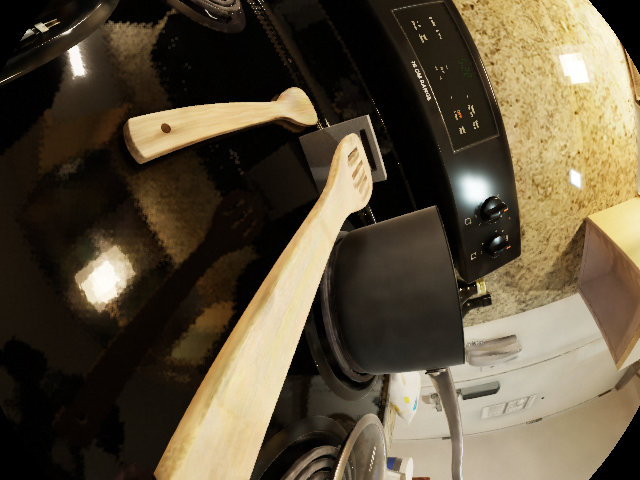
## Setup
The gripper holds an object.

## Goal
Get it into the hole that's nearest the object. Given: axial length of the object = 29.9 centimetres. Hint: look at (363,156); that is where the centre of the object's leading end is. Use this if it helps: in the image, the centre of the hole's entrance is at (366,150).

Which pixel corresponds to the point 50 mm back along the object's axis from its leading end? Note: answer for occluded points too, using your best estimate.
(355,172)
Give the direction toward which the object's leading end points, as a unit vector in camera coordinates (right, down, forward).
[0.28, -0.55, 0.78]
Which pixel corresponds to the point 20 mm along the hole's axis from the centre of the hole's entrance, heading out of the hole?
(364,154)
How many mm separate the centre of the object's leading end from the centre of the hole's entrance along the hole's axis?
Can't tell exactly from nearly end-on: roughly 0 to 28 mm. A look from the side would help.
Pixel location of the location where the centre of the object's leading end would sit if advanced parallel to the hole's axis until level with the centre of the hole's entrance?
(365,153)
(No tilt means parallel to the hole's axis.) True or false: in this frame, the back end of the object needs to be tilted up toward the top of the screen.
True
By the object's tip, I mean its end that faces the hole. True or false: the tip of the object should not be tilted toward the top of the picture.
True
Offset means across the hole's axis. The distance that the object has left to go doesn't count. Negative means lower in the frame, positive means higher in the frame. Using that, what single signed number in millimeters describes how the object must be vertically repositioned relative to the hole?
+2.4 mm
